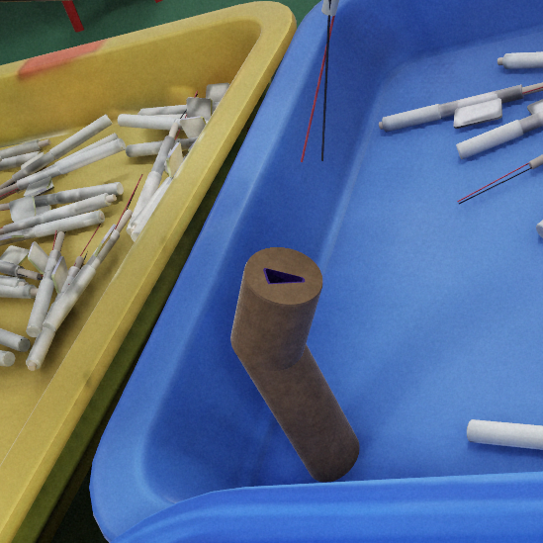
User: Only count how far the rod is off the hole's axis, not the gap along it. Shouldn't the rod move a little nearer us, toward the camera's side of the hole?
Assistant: Yes
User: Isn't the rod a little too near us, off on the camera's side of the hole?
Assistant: No
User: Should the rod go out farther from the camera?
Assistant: No
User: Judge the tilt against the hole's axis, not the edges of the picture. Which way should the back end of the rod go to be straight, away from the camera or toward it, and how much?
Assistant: Toward the camera, 13 degrees.
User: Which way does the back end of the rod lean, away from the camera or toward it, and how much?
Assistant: Away from the camera, 13 degrees.
